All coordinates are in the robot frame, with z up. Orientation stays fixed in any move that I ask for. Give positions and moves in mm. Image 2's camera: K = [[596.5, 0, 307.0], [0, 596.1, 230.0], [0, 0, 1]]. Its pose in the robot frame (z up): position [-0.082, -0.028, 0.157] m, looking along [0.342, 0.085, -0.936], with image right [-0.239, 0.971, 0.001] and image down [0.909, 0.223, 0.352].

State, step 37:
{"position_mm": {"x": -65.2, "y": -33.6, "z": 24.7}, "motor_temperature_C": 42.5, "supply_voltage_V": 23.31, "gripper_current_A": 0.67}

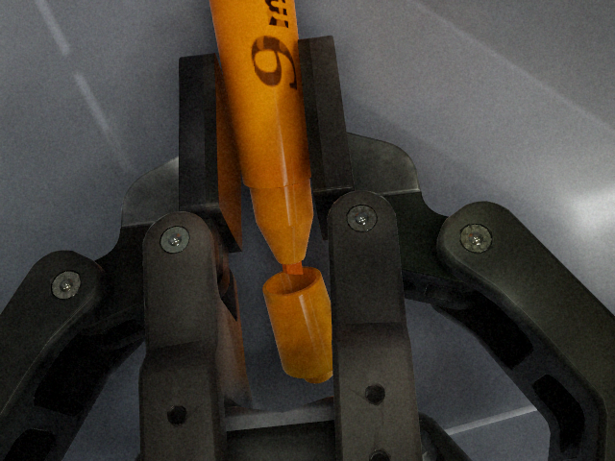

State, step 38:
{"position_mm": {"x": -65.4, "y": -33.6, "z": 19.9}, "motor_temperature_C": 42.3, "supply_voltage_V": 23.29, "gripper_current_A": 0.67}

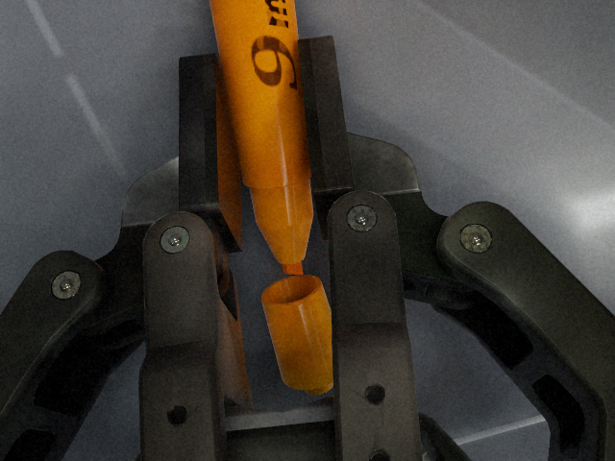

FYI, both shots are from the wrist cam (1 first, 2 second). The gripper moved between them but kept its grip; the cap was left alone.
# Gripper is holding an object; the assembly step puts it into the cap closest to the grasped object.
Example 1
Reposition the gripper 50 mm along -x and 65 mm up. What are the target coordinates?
{"x": -115.4, "y": -33.6, "z": 84.9}

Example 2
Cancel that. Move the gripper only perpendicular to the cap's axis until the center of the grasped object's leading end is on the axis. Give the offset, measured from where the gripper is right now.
{"x": 1.0, "y": -2.0, "z": -1.5}

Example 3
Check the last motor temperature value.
42.3 C
